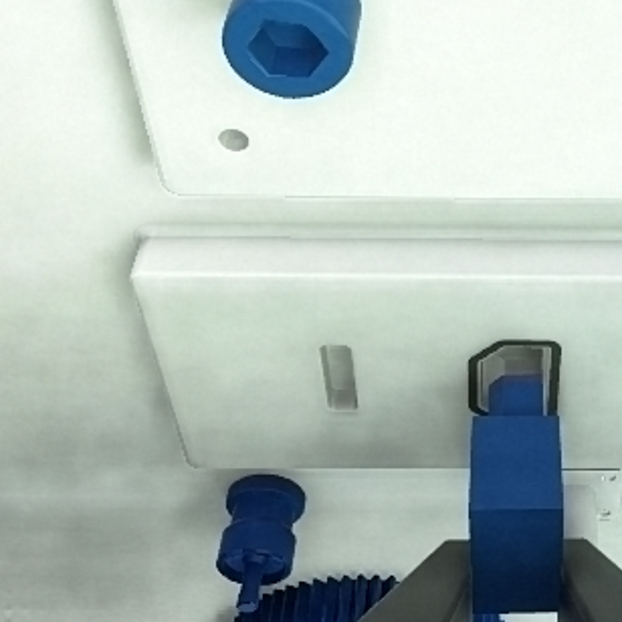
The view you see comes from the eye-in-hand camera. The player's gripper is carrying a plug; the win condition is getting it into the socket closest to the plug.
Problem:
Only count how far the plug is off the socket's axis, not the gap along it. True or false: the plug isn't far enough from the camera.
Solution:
True

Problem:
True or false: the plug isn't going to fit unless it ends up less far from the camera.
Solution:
False

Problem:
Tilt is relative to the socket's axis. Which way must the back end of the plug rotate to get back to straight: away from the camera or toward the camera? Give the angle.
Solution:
Away from the camera, 10°
